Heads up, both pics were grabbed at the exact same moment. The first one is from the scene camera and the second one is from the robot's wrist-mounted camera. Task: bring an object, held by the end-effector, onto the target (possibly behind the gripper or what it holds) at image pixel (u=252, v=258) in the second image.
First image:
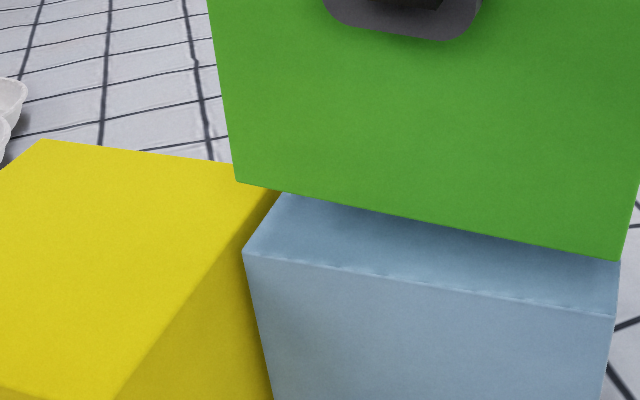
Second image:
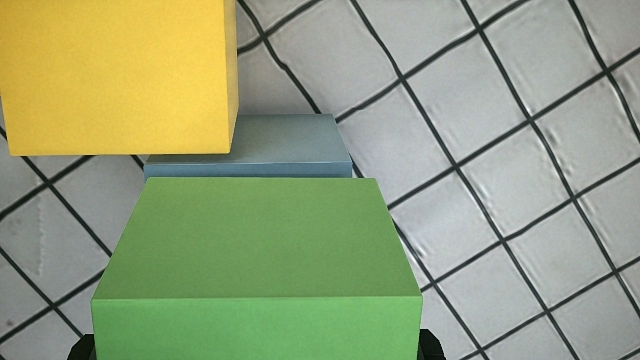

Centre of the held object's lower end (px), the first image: (458,120)
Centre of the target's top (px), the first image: (453,174)
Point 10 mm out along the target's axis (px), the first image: (453,135)
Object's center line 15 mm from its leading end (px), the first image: (462,55)
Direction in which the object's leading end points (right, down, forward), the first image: [0.06, 0.79, 0.60]
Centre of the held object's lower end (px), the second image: (263,273)
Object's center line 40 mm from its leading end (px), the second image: (261,346)
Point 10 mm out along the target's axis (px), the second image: (251,271)
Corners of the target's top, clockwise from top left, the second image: (141,164), (354,160), (349,341), (158,348)
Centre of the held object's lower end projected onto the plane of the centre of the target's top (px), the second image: (263,258)
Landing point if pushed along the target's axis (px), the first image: (457,165)

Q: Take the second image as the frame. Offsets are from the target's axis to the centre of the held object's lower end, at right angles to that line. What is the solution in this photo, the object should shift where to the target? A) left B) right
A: A

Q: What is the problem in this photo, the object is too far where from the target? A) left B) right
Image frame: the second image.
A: B

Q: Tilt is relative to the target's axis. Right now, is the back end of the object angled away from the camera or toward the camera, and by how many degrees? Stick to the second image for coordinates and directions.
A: Away from the camera, 3 degrees

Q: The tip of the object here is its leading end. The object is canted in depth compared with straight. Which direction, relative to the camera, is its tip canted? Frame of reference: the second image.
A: Toward the camera

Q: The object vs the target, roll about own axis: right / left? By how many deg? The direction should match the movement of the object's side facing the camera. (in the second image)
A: Right, 1°

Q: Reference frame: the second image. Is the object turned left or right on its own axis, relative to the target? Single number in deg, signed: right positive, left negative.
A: 1
